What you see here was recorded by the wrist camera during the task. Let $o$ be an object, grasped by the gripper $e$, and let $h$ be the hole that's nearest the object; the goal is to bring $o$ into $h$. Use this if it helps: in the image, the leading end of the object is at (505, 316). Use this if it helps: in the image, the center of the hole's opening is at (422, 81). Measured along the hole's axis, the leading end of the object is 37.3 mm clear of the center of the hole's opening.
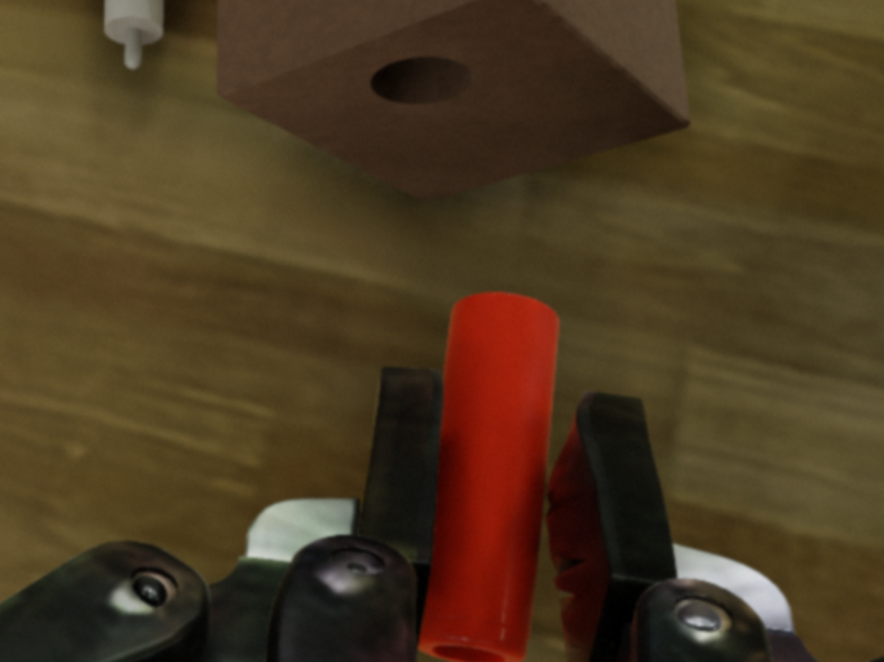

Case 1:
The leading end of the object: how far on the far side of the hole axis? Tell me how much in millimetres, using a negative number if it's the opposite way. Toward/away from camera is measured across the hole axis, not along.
-2.8

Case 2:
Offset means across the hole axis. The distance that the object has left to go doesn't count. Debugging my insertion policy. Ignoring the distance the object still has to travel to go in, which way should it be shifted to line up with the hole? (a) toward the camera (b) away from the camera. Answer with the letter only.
b

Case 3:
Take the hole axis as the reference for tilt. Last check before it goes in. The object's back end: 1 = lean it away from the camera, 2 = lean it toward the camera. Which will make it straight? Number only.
1

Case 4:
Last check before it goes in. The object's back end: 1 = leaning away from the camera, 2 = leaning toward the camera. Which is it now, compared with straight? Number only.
2

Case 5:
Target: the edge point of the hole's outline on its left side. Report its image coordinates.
(370, 85)

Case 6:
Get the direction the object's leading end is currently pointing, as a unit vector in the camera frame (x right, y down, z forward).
[0.16, -0.88, 0.45]

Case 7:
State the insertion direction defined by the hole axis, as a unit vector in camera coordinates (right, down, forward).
[-0.02, -0.95, 0.33]

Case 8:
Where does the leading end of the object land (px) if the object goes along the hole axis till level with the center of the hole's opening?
(487, 67)

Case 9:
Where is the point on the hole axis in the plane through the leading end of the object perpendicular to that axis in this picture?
(434, 325)
